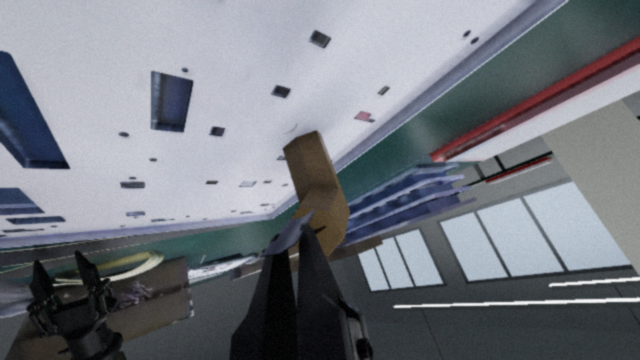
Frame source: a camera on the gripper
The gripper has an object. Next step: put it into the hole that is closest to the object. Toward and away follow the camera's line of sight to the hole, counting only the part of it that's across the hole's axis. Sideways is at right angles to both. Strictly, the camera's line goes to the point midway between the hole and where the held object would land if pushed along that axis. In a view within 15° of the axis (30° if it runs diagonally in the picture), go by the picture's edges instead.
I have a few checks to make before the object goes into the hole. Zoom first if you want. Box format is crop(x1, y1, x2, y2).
crop(240, 130, 380, 270)
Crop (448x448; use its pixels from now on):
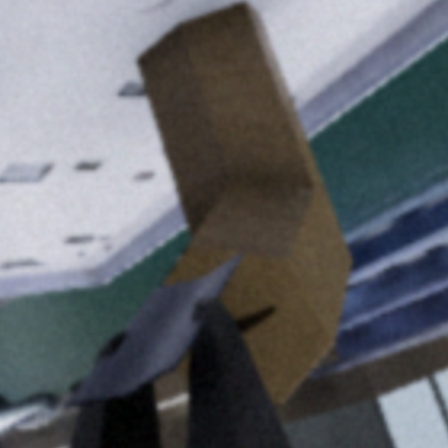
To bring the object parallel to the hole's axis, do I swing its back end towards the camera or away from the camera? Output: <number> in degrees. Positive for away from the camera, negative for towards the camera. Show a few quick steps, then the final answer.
If it were straight, the object would be seen about 35° from end-on
It's seen about 29° from end-on
Its back end leans 35 - 29 = 6° towards the camera, so its leading end points away from the camera
Final answer: +6
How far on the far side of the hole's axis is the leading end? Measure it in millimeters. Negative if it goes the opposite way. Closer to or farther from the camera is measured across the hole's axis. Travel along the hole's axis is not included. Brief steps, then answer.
Leading end at [200, 275], hole at [235, 328]
Gap along the axis ≈ 8.6 mm
Pushed straight in, it lands at [216, 248]
Its miss has a component of 61.3 px towards the camera
Scale that way ≈ 5.1 px/mm
Offset = 61.3 / 5.1 = 12.0 mm
Final answer: -12.0
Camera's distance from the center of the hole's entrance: 12.5 cm
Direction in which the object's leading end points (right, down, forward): [0.20, -0.26, 0.95]
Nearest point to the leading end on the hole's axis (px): [222, 358]
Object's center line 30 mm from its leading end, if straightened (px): [122, 406]
